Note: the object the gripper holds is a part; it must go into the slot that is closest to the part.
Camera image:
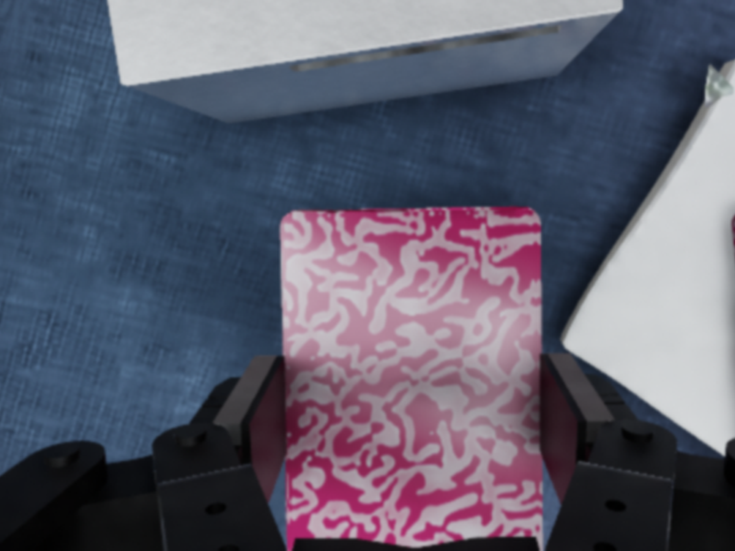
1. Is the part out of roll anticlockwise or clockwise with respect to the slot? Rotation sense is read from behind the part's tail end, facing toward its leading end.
clockwise
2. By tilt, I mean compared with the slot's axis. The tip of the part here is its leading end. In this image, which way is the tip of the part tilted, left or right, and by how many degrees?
Right, 7.1 degrees
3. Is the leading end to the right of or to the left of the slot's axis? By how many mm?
7.7 mm left
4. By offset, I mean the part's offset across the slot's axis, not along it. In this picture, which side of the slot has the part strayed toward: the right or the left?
It has strayed toward the left.
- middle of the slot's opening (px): x=424, y=49
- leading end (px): x=410, y=207
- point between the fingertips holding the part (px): x=412, y=399
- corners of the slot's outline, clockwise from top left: x=287, y=65, x=564, y=24, x=558, y=32, x=293, y=72
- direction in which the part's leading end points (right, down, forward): [-0.01, -1.00, -0.06]
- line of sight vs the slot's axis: 77.7°
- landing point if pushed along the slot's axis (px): x=389, y=53
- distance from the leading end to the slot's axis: 7.7 mm
